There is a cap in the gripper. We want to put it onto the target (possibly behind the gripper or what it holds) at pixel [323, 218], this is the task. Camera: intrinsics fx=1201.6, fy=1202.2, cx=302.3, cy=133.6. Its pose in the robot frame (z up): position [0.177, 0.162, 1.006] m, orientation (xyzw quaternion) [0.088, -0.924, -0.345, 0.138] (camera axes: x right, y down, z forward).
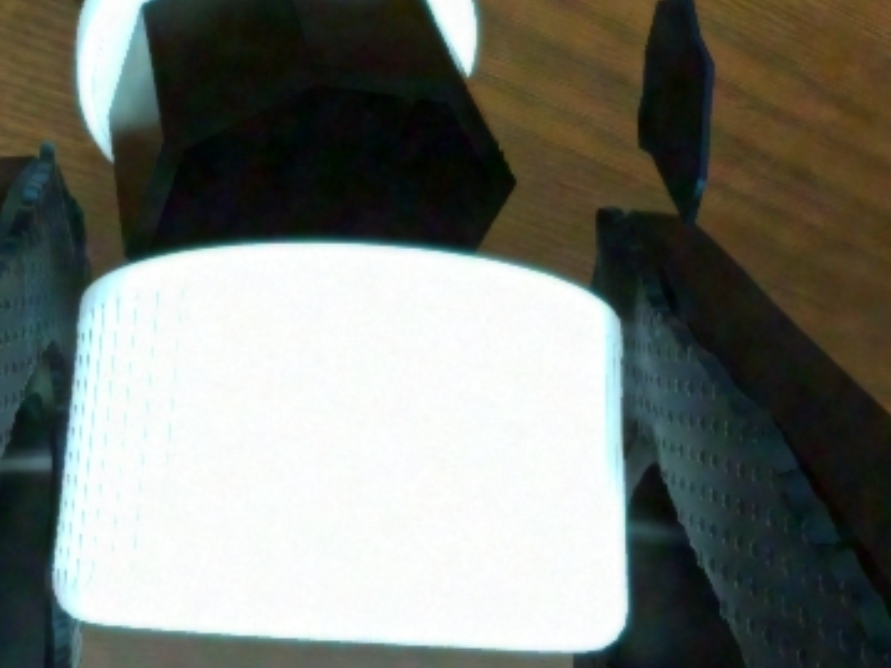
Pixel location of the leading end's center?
[347, 325]
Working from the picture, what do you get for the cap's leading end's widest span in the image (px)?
538 px
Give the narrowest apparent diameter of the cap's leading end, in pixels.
138 px
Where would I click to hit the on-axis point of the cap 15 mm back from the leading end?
[336, 603]
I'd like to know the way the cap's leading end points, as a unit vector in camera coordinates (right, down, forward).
[0.05, -0.92, 0.40]
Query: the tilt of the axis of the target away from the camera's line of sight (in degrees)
47.7°
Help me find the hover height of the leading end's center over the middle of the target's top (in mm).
8.6 mm
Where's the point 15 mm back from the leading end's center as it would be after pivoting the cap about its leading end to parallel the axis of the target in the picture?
[415, 564]
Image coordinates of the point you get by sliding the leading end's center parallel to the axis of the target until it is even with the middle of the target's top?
[317, 219]
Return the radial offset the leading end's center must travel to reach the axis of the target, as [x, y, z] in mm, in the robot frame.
[-0.4, -0.1, 0.0]
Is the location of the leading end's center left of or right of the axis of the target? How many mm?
left, 0.4 mm
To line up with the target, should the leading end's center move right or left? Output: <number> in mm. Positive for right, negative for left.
0.4
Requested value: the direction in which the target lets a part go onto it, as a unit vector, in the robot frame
[0.00, 0.00, -1.00]
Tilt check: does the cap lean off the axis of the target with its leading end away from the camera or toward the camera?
toward
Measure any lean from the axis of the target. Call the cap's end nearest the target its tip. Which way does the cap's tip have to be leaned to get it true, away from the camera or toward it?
Away
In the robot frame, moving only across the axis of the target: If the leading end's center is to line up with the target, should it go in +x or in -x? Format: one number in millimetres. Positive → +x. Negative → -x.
-0.4
